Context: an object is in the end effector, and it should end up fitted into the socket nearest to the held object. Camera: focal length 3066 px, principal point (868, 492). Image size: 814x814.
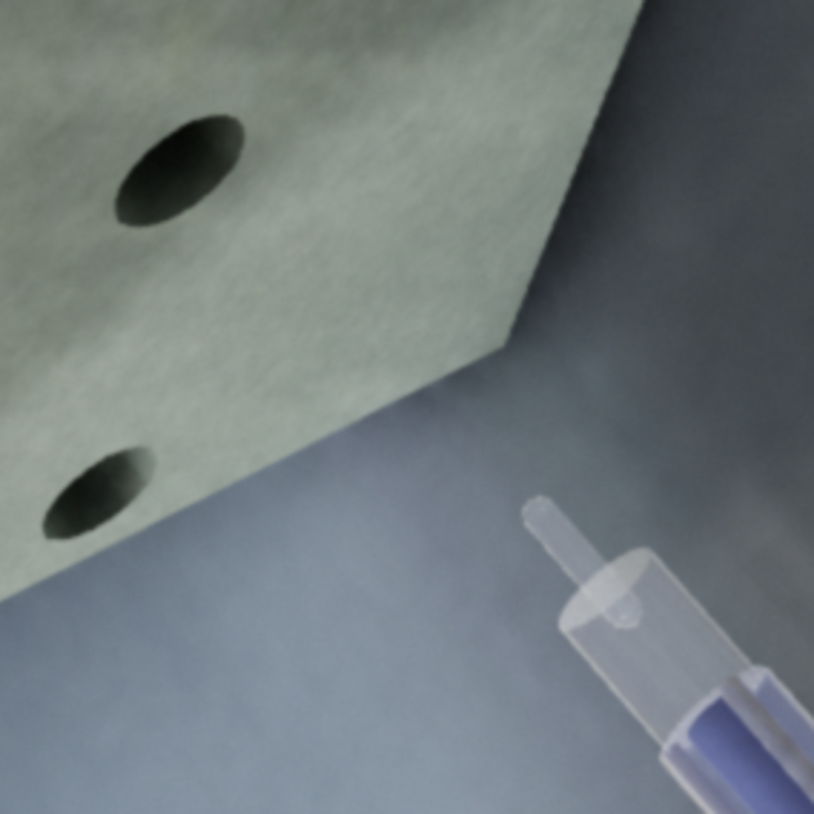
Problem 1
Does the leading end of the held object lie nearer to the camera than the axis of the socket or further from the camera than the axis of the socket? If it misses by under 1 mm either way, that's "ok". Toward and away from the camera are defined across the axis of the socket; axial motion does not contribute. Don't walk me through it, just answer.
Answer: ok

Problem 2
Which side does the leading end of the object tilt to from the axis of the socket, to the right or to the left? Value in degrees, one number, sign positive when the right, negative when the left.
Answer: -1

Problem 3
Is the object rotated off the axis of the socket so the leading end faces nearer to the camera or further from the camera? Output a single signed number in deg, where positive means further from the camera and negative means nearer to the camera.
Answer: 1

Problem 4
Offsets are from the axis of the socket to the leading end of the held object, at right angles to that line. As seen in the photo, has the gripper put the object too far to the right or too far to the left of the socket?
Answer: It has put it too far to the right.

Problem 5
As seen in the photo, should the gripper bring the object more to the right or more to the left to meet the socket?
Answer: It should bring it more to the left.

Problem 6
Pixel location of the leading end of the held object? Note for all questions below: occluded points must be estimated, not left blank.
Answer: (529, 501)

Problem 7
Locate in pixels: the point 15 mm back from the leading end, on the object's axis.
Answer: (678, 672)

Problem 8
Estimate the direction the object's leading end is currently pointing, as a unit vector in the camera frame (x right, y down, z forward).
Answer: [-0.65, -0.71, 0.25]

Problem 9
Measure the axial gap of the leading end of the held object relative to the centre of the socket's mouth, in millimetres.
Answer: 33.5

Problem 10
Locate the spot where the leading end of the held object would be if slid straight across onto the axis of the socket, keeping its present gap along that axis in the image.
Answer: (489, 536)

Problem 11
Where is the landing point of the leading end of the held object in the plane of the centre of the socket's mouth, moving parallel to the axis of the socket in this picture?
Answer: (219, 138)
